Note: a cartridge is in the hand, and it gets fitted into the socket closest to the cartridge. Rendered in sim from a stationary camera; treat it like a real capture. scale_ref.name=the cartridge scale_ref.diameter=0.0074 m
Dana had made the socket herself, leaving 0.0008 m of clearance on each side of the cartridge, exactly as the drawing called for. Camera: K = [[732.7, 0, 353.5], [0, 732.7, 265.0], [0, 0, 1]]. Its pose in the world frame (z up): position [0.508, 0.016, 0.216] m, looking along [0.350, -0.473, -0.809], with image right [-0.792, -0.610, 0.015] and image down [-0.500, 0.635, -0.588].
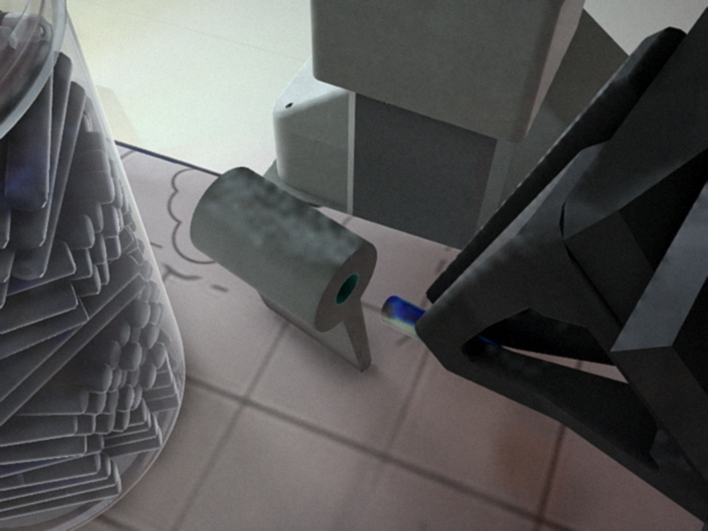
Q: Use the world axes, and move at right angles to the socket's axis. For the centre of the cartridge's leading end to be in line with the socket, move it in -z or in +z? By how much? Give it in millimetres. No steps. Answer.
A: -z, 2 mm
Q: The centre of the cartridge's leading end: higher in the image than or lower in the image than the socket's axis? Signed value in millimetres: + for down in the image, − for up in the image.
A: -1
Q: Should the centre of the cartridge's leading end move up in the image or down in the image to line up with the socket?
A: down
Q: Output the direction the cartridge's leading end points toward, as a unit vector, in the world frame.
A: [0.99, 0.05, -0.14]
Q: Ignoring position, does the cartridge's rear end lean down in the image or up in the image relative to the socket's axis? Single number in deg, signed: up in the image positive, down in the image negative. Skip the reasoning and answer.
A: 6
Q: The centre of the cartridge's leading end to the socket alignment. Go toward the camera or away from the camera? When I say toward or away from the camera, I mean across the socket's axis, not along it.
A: away
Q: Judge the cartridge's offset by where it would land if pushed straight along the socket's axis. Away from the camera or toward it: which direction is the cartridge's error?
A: Toward the camera.
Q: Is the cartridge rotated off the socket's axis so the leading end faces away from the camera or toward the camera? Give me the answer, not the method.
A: away
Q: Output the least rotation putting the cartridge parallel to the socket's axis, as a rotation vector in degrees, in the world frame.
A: [0, -8, -3]
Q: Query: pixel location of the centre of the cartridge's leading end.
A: (386, 307)
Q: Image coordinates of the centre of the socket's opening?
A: (346, 289)
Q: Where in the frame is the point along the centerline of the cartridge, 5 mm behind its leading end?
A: (403, 316)
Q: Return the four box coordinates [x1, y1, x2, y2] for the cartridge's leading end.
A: [378, 294, 395, 321]
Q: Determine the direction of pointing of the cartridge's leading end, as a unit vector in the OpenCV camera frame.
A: [-0.81, -0.38, 0.44]
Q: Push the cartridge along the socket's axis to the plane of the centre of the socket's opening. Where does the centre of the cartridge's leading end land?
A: (348, 283)
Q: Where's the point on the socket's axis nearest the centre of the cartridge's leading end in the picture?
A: (384, 313)
